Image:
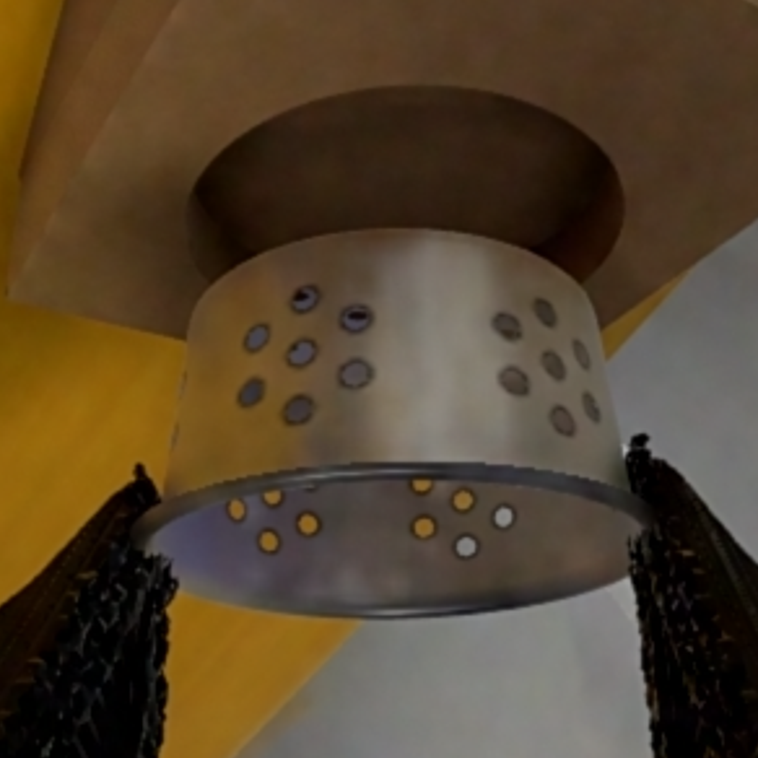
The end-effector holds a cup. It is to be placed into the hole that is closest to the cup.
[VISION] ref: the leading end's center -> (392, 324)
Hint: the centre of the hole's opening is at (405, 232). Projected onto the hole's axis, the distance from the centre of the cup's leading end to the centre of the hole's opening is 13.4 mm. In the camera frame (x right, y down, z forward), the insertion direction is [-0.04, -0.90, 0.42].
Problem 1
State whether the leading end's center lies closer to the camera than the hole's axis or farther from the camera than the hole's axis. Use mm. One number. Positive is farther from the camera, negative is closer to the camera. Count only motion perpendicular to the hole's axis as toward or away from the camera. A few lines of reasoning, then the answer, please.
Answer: Leading end at (392, 324), hole at (405, 232)
Gap along the axis ≈ 13.4 mm
Pushed straight in, it lands at (388, 250)
Its miss has a component of 16.8 px farther from the camera
Scale that way ≈ 3.73 px/mm
Offset = 16.8 / 3.73 = 4.5 mm
=> 4.5

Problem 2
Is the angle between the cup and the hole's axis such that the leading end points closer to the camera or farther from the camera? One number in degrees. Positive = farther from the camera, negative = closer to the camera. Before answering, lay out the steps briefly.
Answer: Leading end at (392, 324)
30 mm back along its center line: (396, 519)
If it were straight, that would be at (403, 513)
The difference has a component of 6.6 px farther from the camera
At about 2.7 px/mm, that's 6.6 / 2.7 = 2.4 mm
Its back end leans asin(2.4 / 30) = 5° that way, so its leading end points closer to the camera
=> -5

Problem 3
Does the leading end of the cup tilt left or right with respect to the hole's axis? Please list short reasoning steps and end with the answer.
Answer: Leading end at (392, 324)
30 mm back along its center line: (396, 519)
If it were straight, that would be at (403, 513)
The difference has a component of 6.8 px left
At about 7.24 px/mm, that's 6.8 / 7.24 = 0.9 mm
Its back end leans asin(0.9 / 30) = 2° that way, so its leading end points right
=> Right
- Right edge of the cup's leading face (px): (591, 319)
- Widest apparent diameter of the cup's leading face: 401 px
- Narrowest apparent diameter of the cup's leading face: 179 px
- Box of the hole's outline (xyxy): [184, 84, 623, 342]
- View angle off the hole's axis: 55°
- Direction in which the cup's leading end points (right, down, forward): [-0.02, -0.94, 0.35]
